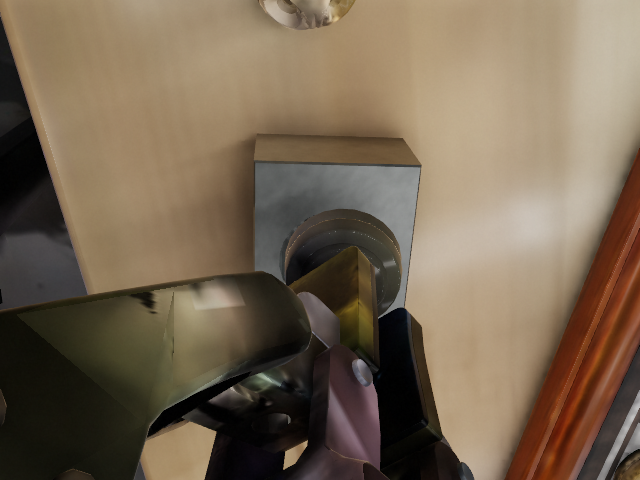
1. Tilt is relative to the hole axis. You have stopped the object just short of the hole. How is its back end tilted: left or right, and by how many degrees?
Left, 6°
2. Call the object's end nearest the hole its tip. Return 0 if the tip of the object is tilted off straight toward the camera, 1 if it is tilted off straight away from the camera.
0
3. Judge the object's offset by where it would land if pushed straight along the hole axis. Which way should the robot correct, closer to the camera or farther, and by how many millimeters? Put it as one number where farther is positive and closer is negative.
+10.9 mm
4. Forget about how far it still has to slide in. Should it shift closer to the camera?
No
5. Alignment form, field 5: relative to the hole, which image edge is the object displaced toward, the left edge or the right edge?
Right edge
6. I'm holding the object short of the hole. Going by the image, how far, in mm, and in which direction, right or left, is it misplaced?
3.1 mm, right
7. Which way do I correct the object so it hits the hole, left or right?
left
